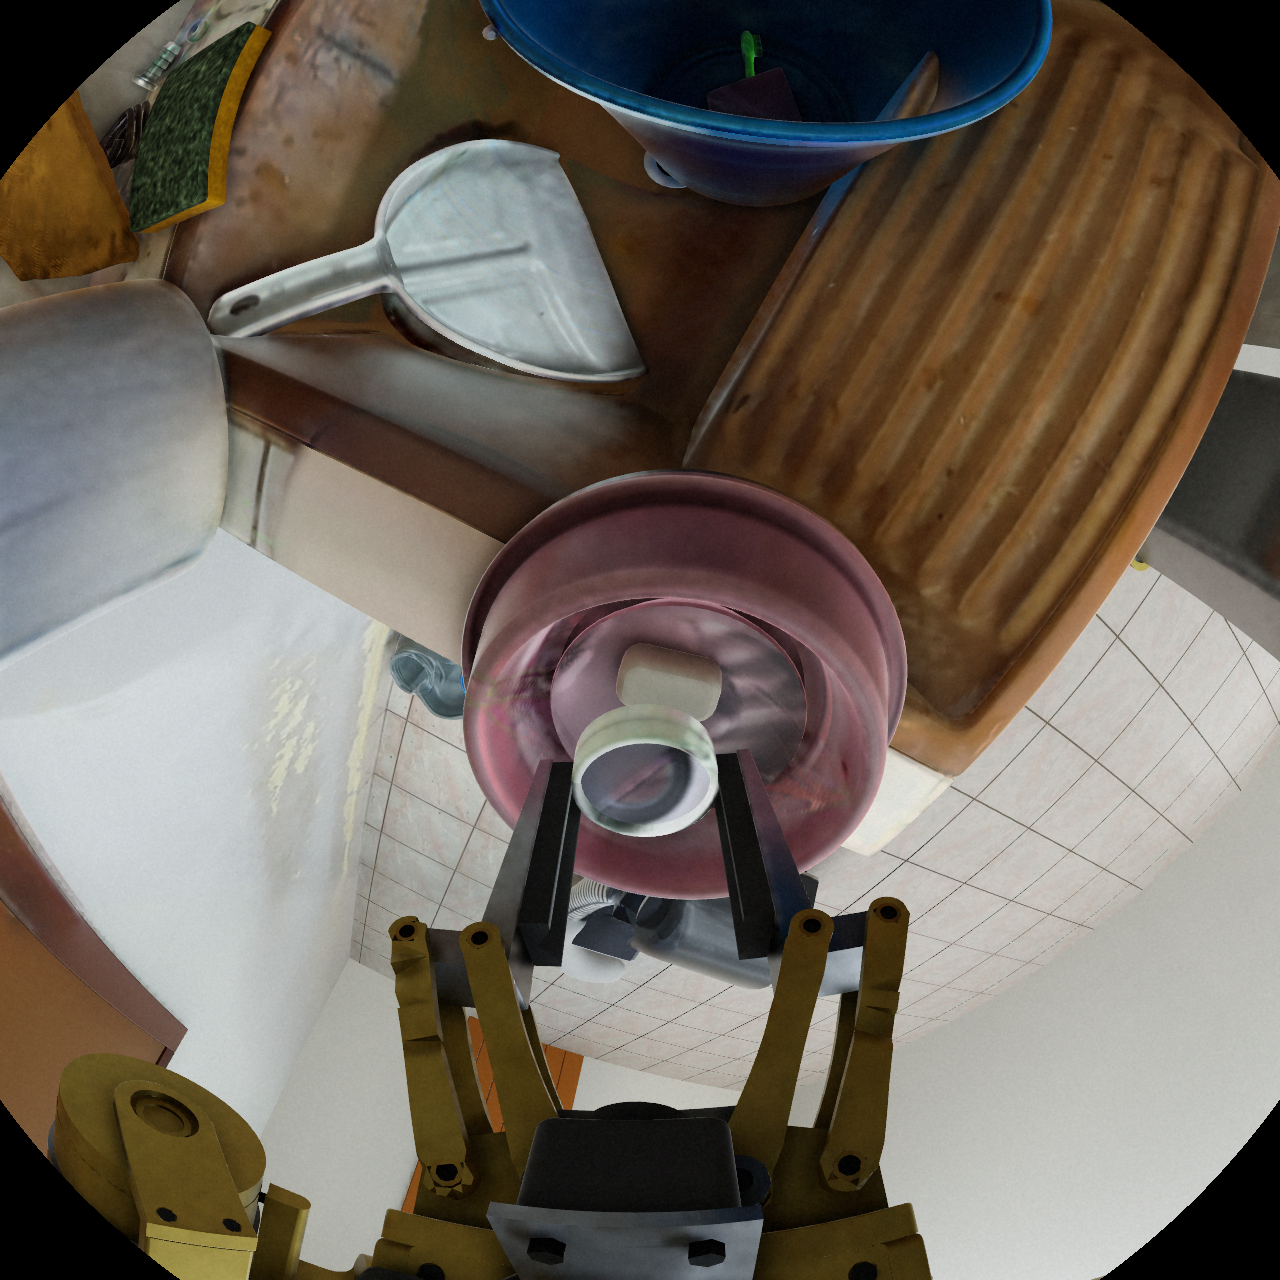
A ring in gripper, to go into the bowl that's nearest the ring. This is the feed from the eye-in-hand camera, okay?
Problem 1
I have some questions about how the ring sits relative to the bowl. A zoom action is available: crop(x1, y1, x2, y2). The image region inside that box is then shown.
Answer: crop(190, 360, 920, 1090)
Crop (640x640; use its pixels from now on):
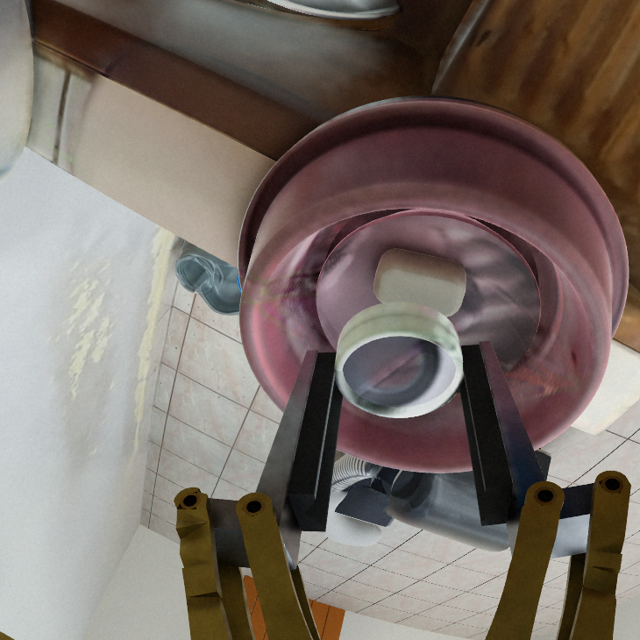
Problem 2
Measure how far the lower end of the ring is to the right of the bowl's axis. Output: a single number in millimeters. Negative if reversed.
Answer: -9.8
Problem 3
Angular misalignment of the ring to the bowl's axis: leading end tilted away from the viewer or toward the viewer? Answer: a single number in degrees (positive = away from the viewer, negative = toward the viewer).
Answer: -1
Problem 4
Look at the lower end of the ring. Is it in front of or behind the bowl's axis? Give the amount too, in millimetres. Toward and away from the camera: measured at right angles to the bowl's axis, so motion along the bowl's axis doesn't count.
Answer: In front, 17.8 mm
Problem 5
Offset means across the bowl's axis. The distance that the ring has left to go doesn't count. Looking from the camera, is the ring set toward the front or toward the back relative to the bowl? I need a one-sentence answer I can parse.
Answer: It is set toward the front.
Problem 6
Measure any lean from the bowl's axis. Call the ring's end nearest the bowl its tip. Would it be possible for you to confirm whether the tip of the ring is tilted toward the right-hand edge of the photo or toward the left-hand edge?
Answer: It is tilted toward the left-hand edge.
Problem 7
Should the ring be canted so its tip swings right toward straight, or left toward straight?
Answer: Right
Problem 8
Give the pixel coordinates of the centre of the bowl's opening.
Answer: (420, 368)
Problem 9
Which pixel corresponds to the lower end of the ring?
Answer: (399, 348)
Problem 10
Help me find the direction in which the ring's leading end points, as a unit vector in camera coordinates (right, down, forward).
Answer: [0.00, -0.51, 0.86]
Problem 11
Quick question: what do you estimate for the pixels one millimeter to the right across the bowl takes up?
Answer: 2.3
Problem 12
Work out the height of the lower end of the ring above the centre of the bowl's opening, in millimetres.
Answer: 9.8 mm
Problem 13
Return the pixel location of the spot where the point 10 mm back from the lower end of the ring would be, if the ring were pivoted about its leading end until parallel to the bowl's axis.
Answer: (395, 365)
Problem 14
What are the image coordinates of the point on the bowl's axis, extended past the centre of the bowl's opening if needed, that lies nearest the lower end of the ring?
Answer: (417, 384)
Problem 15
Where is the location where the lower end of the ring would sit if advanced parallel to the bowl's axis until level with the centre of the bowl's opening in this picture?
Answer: (402, 333)
